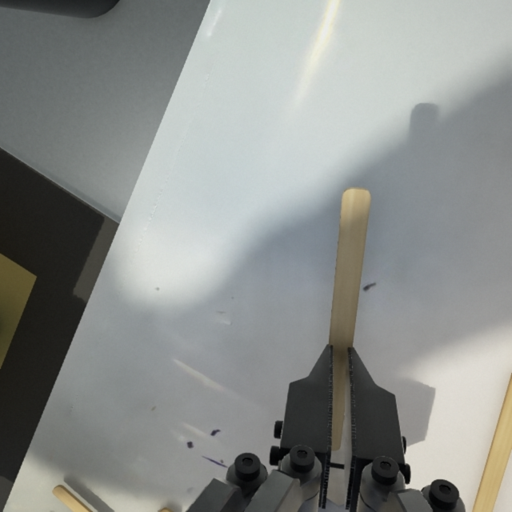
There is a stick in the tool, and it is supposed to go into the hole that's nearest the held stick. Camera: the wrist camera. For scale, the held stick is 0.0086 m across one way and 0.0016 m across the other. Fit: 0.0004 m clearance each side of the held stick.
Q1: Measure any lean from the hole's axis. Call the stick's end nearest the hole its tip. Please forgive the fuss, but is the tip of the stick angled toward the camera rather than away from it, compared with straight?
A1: No

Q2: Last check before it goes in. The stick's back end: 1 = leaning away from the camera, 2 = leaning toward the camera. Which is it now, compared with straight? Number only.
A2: 2

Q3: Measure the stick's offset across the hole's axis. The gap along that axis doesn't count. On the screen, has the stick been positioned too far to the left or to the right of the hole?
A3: It has been positioned too far to the left.

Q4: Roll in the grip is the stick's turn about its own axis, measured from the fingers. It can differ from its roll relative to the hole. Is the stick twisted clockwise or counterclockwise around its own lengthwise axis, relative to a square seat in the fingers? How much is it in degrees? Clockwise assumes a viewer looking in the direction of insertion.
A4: Counterclockwise, 1°

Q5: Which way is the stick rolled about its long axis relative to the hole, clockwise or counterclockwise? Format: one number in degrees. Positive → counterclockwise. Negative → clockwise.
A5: +2

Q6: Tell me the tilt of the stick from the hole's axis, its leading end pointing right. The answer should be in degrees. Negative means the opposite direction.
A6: 0

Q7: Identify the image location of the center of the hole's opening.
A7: (339, 466)

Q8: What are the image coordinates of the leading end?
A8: (329, 448)

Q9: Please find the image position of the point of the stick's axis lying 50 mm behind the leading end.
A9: (339, 352)

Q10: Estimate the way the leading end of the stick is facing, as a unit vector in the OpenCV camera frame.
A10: [-0.01, 0.89, 0.46]

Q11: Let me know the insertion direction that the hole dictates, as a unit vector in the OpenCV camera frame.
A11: [-0.04, 0.92, 0.38]

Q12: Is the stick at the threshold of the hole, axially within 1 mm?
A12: No

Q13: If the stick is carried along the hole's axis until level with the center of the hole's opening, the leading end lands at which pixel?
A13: (327, 463)

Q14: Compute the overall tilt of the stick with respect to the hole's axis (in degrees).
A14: 5°
